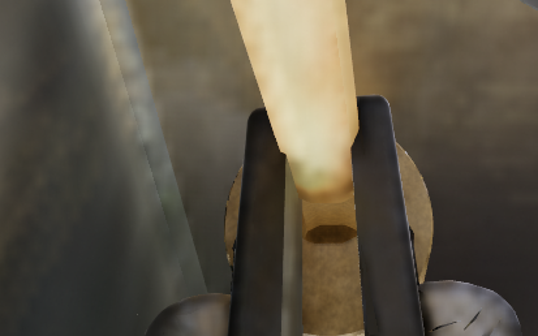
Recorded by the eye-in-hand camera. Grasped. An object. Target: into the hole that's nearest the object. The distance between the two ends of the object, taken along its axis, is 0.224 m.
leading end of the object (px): (326, 173)
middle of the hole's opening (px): (327, 211)
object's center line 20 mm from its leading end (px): (316, 114)
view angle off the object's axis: 23.9 degrees
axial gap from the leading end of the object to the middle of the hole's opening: 27.1 mm
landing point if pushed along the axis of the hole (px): (334, 228)
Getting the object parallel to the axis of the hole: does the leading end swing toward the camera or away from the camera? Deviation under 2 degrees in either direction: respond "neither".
neither
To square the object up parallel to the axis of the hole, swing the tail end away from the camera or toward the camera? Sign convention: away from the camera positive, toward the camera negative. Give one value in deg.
-1.1
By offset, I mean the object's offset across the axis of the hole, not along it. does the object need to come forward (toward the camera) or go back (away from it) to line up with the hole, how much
back, 3.4 mm
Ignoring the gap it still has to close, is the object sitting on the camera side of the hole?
Yes
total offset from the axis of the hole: 3.6 mm
